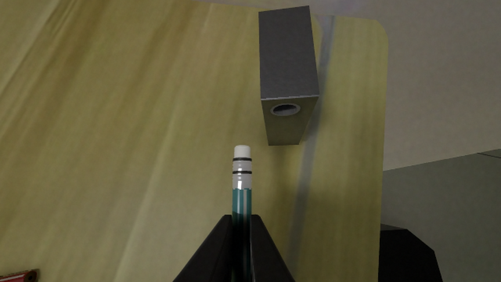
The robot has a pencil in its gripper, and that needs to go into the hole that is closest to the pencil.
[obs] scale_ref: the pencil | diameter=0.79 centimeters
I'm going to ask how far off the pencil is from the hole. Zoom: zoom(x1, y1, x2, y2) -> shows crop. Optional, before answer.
zoom(110, 40, 310, 240)
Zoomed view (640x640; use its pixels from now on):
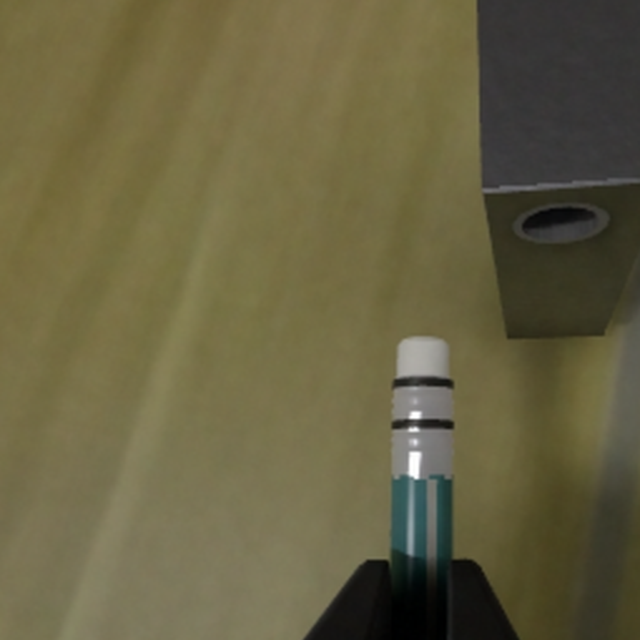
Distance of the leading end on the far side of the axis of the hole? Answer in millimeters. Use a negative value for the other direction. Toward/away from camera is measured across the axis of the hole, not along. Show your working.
Leading end at (423, 341), hole at (560, 224)
Gap along the axis ≈ 14.9 mm
Pushed straight in, it lands at (423, 236)
Its miss has a component of 6.5 px to the far side
Scale that way ≈ 3.11 px/mm
Offset = 6.5 / 3.11 = 2.1 mm
=> 2.1
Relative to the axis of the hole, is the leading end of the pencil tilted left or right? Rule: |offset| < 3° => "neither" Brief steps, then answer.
Leading end at (423, 341)
30 mm back along its center line: (421, 586)
If it were straight, that would be at (422, 588)
The difference has a component of 2.2 px left
At about 8.39 px/mm, that's 2.2 / 8.39 = 0.3 mm
Its back end leans asin(0.3 / 30) = 1° that way, so its leading end points right
=> neither
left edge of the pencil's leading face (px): (398, 341)
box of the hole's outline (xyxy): [522, 207, 599, 239]
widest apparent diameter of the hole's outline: 78 px
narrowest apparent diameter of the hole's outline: 32 px
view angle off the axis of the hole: 65°
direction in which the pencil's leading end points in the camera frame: [0.00, -0.97, 0.23]
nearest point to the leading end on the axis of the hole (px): (567, 333)
